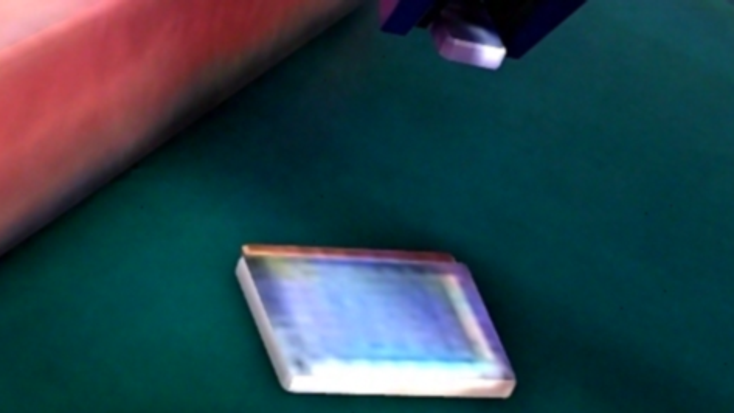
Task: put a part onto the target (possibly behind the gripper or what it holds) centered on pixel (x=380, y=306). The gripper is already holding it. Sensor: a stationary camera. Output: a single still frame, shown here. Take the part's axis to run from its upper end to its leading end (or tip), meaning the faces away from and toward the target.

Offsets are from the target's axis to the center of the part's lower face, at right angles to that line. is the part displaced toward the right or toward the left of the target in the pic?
toward the left
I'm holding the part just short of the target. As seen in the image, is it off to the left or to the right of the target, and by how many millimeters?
To the left, 3.7 mm
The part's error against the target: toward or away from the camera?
Away
